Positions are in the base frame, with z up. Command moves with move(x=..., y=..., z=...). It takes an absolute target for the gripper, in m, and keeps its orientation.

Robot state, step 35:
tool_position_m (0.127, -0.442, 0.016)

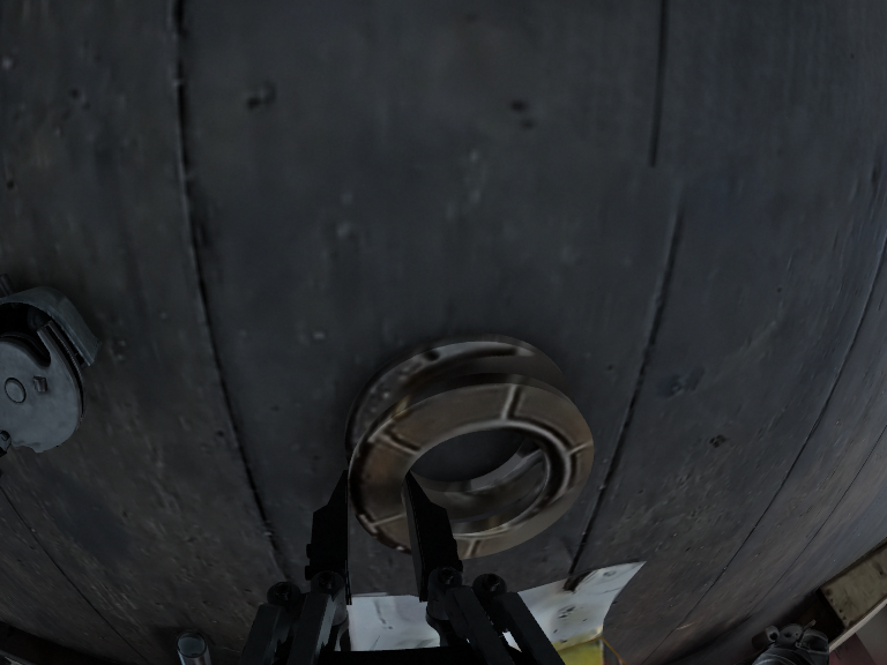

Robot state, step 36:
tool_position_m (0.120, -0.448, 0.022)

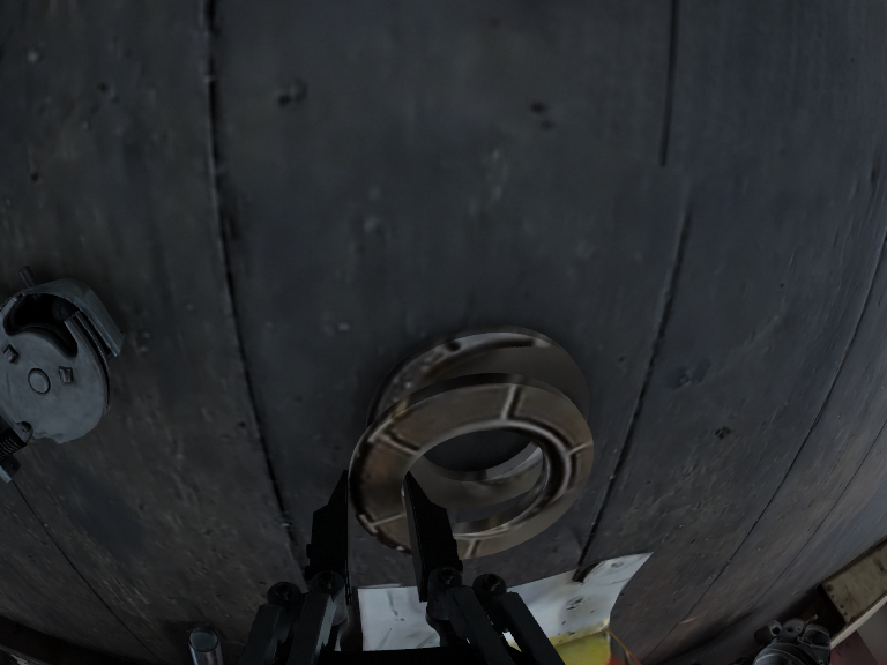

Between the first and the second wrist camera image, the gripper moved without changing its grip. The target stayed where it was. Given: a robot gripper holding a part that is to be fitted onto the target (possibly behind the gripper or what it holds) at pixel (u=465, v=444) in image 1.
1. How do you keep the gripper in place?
move(x=0.120, y=-0.448, z=0.022)
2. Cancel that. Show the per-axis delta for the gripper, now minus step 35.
(-0.007, -0.006, 0.006)
